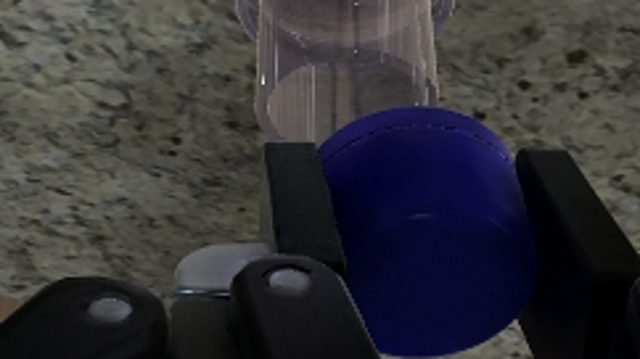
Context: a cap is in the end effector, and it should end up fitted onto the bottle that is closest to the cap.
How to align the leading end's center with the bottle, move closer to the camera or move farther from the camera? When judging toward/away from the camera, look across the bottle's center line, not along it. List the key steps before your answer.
Leading end at [406, 189], bottle at [346, 109]
Gap along the axis ≈ 6.4 mm
Pushed straight on, it lands at [404, 153]
Its miss has a component of 45.4 px farther from the camera
Scale that way ≈ 4.45 px/mm
Offset = 45.4 / 4.45 = 10.2 mm
Answer: closer
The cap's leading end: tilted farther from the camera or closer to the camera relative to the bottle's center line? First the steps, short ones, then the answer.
If it were straight, the cap would be seen about 54° from end-on
It's seen about 42° from end-on
Its tail end leans 54 - 42 = 12° closer to the camera, so its leading end points farther from the camera
Answer: farther
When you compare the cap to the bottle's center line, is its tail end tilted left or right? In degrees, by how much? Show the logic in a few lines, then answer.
Leading end at [406, 189]
10 mm back along its center line: [416, 239]
If it were straight, that would be at [410, 249]
The difference has a component of 6.1 px right
At about 7.6 px/mm, that's 6.1 / 7.6 = 0.8 mm
Its tail end leans asin(0.8 / 10) = 5° that way, so its leading end points left
Answer: 5° right
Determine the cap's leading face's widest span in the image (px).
216
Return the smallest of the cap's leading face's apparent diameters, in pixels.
159
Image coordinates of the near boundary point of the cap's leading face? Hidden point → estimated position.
[402, 105]
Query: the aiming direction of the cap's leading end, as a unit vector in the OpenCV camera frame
[0.02, -0.59, 0.81]
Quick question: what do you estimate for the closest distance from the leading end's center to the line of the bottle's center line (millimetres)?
12.9
